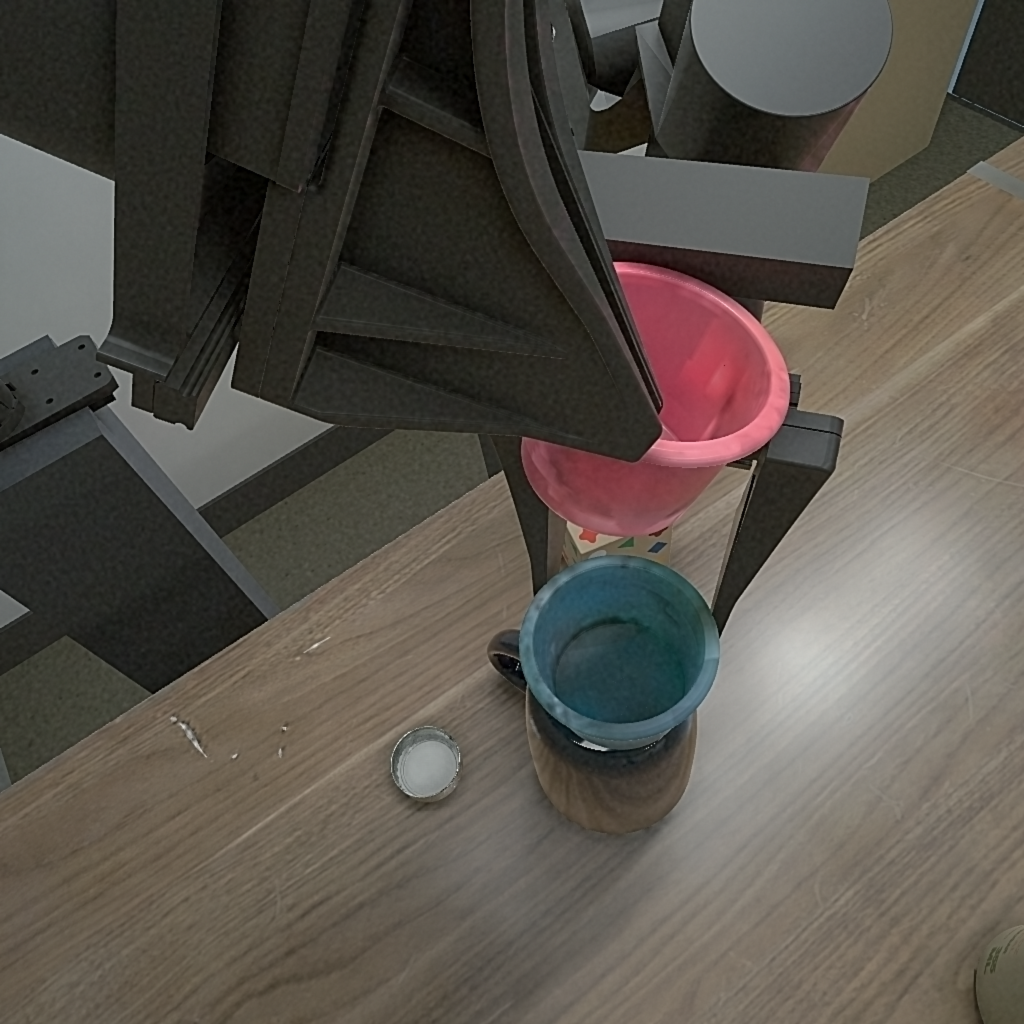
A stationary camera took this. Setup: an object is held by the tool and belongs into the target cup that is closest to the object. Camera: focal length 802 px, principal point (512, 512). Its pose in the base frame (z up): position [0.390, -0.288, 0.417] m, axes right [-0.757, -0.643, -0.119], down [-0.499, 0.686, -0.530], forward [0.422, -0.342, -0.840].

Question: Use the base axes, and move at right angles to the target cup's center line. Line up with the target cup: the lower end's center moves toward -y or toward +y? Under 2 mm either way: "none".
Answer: +y
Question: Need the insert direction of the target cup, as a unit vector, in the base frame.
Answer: [0.00, 0.00, -1.00]
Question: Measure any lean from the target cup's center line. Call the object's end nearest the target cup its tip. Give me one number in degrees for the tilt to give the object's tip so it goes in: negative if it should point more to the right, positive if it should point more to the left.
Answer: -16°
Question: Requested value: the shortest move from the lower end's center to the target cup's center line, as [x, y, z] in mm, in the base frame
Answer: [-11.6, 12.3, 0.0]
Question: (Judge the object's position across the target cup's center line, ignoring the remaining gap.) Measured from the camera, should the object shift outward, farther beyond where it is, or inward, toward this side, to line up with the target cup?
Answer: Inward
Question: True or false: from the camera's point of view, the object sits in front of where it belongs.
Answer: False
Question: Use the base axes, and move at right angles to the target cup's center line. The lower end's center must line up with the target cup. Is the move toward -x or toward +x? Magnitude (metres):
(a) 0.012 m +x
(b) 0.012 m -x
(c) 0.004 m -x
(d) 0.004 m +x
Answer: b
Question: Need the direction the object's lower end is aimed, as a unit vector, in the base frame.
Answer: [0.18, 0.23, -0.96]
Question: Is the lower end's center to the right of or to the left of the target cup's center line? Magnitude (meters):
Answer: 0.002 m left
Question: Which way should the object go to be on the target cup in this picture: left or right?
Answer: right
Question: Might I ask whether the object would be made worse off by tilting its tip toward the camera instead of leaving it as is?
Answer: Yes
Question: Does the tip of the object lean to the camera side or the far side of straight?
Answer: It leans to the camera side, by 4°.
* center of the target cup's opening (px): (617, 639)
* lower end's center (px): (608, 464)
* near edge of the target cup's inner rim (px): (619, 724)
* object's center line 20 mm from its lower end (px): (627, 419)
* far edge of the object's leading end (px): (605, 399)
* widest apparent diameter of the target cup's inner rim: 171 px
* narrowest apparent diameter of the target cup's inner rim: 158 px
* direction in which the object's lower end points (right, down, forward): [-0.17, 0.58, 0.80]
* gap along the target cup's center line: 0.092 m
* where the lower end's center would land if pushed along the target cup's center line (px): (612, 599)
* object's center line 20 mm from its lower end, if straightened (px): (606, 422)
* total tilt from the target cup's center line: 17 degrees
